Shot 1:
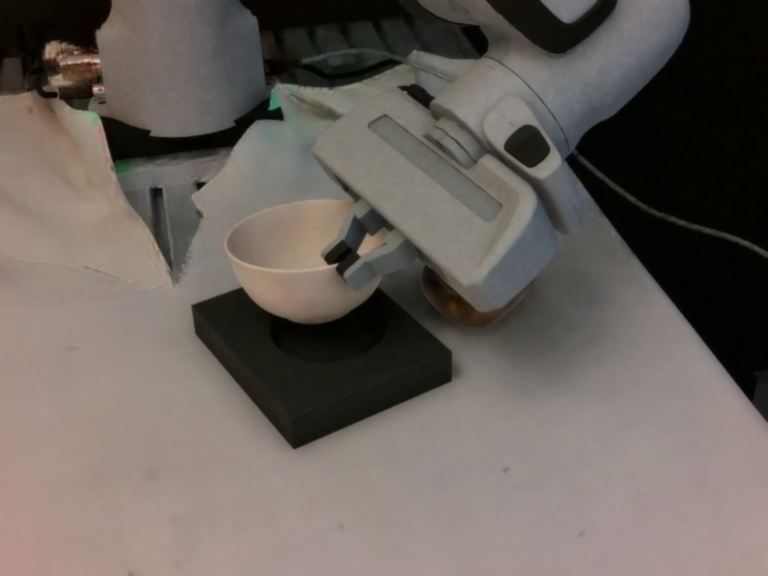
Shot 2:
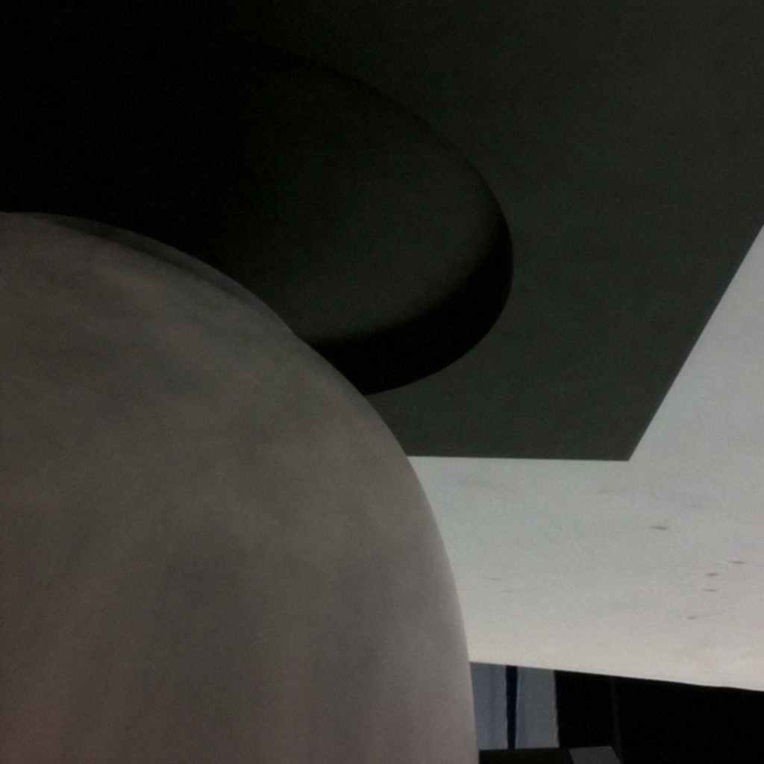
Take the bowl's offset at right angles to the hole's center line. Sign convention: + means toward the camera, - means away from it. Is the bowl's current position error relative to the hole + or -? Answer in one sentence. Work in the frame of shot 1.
The error is -.
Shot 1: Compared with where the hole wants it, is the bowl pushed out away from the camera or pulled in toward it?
Pushed out
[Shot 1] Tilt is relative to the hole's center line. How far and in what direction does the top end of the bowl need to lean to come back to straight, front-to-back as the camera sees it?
7° toward the camera
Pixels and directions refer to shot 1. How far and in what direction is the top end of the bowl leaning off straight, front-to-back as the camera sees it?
7° away from the camera
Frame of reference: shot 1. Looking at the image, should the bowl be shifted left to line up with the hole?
No
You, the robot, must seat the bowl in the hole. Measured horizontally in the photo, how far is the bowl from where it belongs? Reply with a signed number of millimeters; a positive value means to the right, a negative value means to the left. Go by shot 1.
-6.6 mm
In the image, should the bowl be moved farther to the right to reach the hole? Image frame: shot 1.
Yes
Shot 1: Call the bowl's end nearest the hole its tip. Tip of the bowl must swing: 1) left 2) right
1
